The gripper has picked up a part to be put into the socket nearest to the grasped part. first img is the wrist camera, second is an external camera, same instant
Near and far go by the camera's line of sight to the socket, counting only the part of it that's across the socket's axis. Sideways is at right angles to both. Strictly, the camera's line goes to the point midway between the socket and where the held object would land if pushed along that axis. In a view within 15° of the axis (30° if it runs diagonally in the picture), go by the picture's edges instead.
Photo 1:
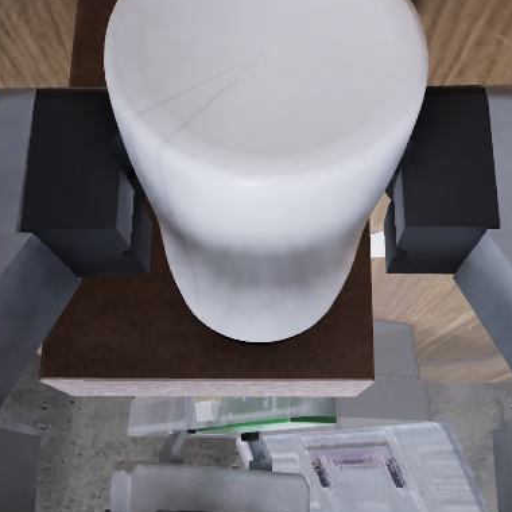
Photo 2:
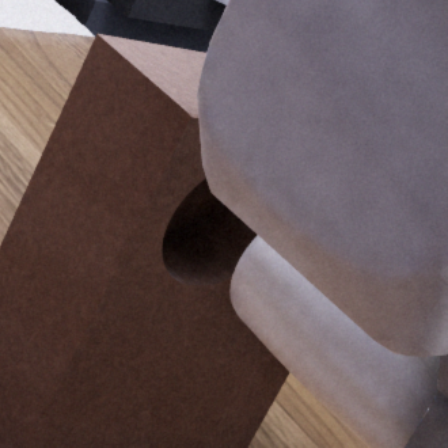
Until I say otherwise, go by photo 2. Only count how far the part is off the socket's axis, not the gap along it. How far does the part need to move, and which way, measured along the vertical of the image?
3 mm toward the bottom

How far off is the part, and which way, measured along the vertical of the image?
3 mm toward the top

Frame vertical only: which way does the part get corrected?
Toward the bottom
